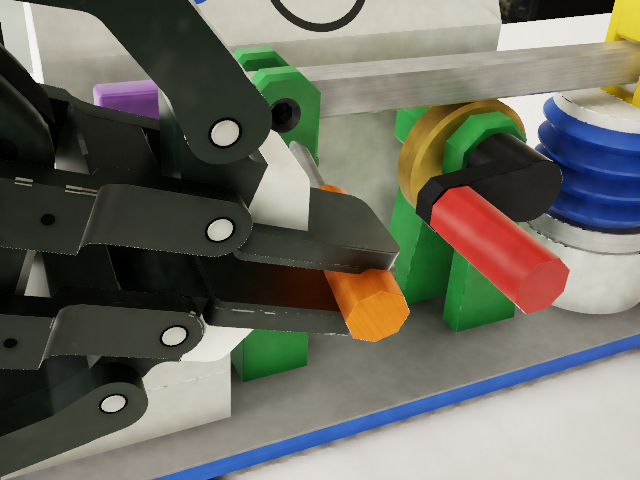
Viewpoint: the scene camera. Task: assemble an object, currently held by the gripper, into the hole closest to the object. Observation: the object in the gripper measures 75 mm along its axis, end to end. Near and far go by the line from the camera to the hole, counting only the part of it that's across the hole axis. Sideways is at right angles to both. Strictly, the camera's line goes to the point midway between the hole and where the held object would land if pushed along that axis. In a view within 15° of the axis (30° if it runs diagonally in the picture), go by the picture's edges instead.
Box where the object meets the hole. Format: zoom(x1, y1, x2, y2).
zoom(220, 60, 370, 210)
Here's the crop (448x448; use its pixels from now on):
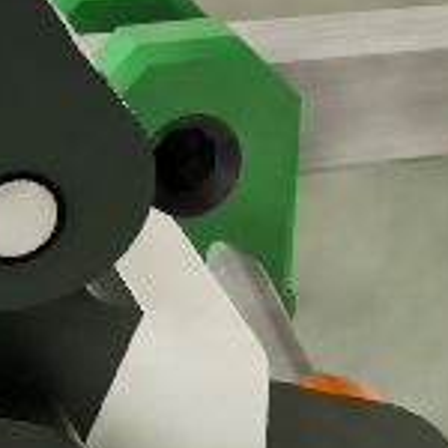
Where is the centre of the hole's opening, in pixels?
[190, 166]
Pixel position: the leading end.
[220, 254]
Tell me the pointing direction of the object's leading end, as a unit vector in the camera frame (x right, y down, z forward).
[-0.26, -0.57, 0.78]
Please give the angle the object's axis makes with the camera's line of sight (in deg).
31 degrees
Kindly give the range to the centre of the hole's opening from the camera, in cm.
21.8 cm
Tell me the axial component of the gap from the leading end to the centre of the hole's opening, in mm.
5.6 mm
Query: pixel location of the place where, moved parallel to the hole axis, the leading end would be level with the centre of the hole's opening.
[198, 230]
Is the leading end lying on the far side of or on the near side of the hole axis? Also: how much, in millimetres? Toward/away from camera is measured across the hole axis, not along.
far side, 5.8 mm
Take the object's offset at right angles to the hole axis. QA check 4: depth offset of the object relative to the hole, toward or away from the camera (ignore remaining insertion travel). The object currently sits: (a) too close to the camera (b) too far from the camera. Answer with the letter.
b
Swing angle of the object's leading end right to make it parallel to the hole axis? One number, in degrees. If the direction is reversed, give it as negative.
-9
